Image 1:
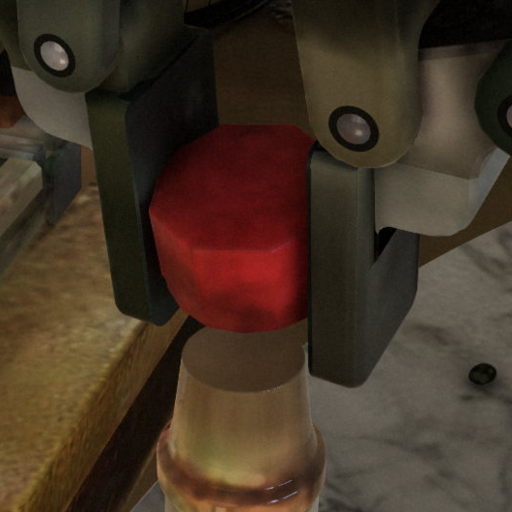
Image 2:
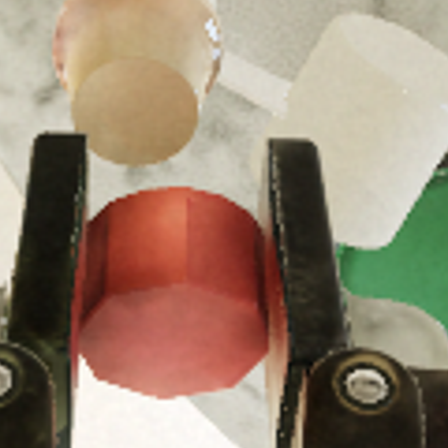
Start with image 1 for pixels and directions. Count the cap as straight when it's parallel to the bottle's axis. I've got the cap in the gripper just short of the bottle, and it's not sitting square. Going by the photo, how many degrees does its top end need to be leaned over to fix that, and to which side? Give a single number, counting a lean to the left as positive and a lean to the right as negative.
-6.3°

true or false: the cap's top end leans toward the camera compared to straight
true

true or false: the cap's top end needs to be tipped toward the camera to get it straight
false

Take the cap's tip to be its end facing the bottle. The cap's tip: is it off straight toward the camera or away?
Away, by 13.3°.

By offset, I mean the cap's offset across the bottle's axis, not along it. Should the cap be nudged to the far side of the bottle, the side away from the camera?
Yes

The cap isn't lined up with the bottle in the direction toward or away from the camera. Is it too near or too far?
Too near

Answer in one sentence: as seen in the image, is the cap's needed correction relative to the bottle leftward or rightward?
Its needed correction is leftward.

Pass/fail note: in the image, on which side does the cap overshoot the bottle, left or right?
Right

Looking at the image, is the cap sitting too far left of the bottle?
No
